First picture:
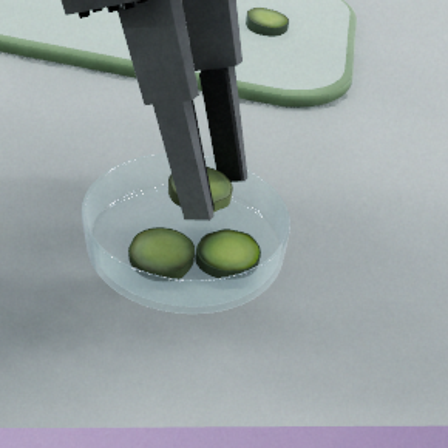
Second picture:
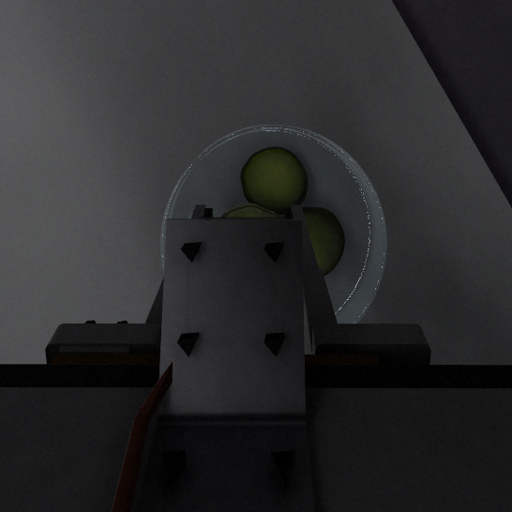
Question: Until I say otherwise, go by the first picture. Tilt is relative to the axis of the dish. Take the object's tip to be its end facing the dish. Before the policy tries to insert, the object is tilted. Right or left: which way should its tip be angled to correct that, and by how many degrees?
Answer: Right, 3 degrees

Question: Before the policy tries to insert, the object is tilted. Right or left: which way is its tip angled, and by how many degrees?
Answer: Left, 3 degrees

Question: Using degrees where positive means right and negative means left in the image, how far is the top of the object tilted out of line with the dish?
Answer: 3°

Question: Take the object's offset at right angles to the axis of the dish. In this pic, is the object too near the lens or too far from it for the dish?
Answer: Too far

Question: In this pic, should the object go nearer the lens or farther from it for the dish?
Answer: Nearer

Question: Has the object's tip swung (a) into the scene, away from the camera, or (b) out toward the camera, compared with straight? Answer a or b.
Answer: b

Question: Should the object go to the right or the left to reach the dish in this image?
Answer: The left

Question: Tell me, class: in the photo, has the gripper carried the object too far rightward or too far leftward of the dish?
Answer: It has carried it too far rightward.

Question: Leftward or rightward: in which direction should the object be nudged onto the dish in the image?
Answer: Leftward
